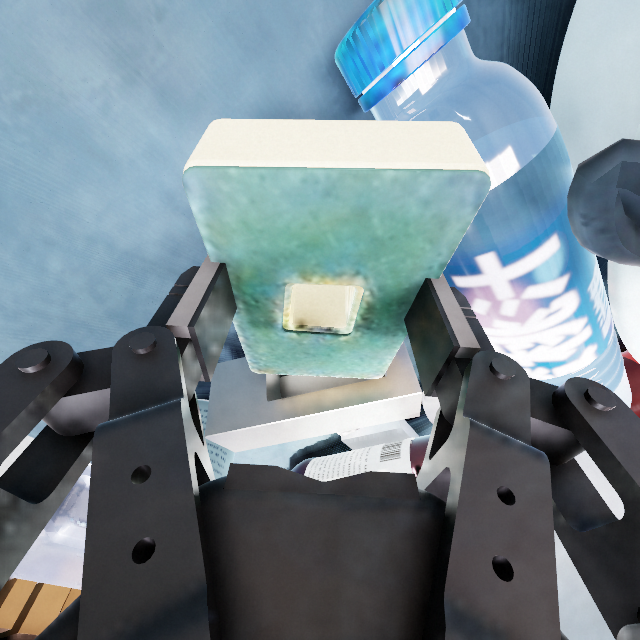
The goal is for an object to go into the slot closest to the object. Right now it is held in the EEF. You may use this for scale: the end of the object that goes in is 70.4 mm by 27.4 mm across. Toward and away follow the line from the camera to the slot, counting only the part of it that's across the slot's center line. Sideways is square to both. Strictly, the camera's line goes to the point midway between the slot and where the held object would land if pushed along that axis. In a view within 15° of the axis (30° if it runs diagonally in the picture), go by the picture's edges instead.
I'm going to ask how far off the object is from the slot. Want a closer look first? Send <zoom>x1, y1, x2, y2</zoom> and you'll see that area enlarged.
<zoom>80, 70, 460, 450</zoom>
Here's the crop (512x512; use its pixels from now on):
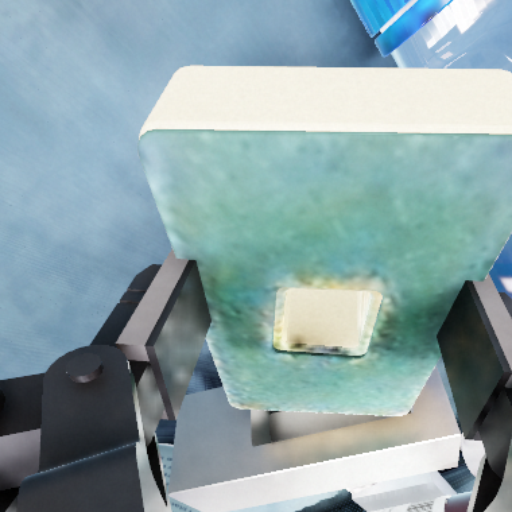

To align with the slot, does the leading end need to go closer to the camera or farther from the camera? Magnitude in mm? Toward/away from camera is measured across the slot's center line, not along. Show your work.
Leading end at (319, 383), slot at (327, 400)
Gap along the axis ≈ 15.0 mm
Pushed straight in, it lands at (327, 399)
Its miss has a component of 0.9 px farther from the camera
Scale that way ≈ 1.99 px/mm
Offset = 0.9 / 1.99 = 0.5 mm
Answer: Closer, 0.5 mm

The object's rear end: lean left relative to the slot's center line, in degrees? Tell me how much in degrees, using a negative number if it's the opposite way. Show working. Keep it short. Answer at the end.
Leading end at (319, 383)
50 mm back along its center line: (326, 304)
If it were straight, that would be at (282, 305)
The difference has a component of 40.2 px right
At about 3.22 px/mm, that's 40.2 / 3.22 = 12.5 mm
Its rear end leans asin(12.5 / 50) = 14° that way, so its leading end points left
Answer: -14

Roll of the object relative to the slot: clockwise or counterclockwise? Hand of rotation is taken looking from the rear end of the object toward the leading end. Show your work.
Across its leading end, its midline runs from (239, 379) to (399, 387)
Matched to the slot, that would run from (238, 390) to (397, 376)
So it's rolled about 9° clockwise
Answer: Clockwise

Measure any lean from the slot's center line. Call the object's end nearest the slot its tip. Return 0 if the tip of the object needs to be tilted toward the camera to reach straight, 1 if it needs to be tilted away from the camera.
0

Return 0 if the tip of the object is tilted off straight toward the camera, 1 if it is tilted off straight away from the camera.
1
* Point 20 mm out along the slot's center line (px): (316, 378)
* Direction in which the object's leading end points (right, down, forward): [-0.05, 0.58, 0.81]
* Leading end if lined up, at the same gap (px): (319, 384)
